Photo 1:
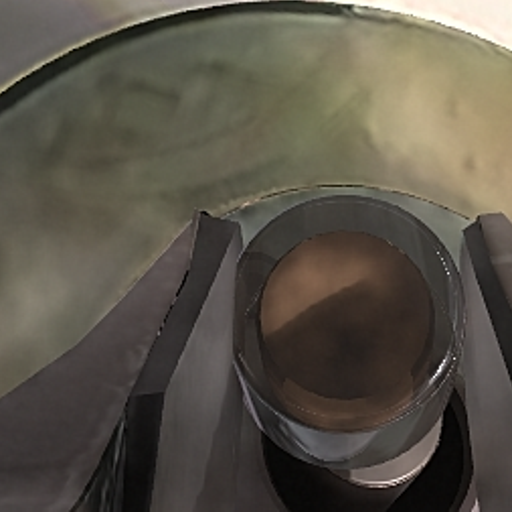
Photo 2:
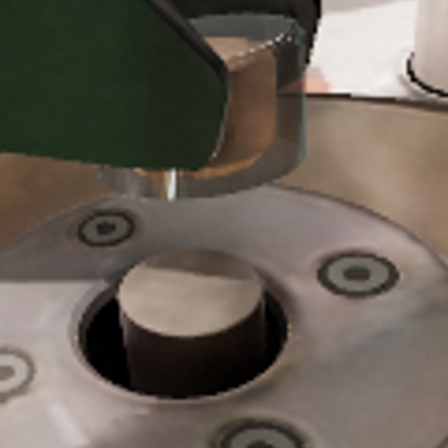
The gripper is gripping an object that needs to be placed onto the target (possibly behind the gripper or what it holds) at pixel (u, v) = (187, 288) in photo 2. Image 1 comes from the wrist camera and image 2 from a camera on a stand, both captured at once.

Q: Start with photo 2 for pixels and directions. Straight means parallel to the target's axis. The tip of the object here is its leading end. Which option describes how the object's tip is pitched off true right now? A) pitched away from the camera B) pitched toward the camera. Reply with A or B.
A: B
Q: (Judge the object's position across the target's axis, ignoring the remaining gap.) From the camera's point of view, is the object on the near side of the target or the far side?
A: The far side.
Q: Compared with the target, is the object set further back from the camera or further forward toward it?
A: Further back
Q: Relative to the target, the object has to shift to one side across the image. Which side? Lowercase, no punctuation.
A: left
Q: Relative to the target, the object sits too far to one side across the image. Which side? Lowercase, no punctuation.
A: right
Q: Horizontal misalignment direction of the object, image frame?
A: right
